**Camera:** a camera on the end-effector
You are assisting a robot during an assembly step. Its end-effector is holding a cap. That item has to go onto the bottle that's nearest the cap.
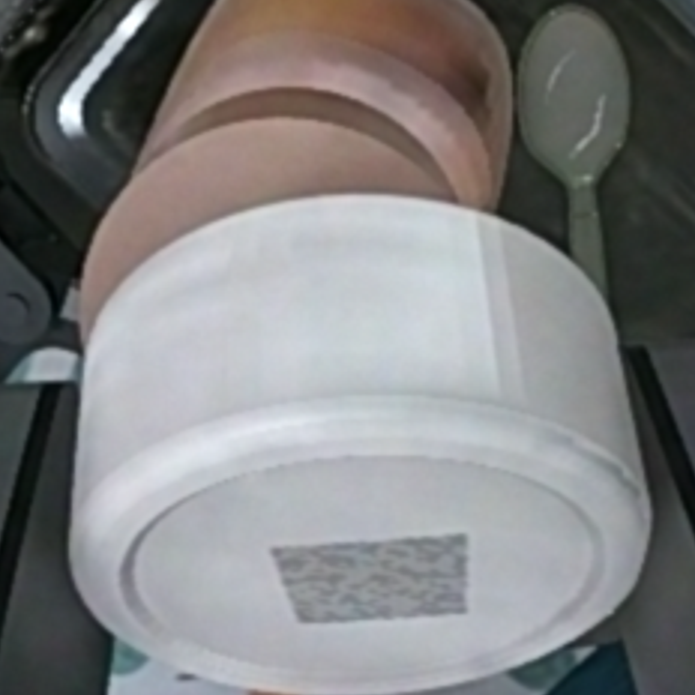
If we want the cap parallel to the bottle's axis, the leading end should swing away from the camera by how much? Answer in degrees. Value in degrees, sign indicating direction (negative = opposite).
30

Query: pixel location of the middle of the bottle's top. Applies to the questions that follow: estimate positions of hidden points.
(285, 326)

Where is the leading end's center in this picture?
(352, 385)

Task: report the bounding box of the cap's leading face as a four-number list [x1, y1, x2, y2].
[86, 190, 616, 521]

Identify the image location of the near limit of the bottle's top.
(294, 115)

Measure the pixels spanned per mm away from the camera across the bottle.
10.8

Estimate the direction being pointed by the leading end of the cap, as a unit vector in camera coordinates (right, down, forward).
[-0.12, -0.77, 0.63]

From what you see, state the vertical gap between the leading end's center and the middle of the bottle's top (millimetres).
12.7 mm

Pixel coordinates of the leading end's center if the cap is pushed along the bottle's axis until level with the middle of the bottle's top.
(350, 329)

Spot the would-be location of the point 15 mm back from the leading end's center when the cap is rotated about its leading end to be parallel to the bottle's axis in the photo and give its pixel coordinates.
(355, 472)

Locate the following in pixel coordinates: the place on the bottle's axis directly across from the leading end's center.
(278, 382)
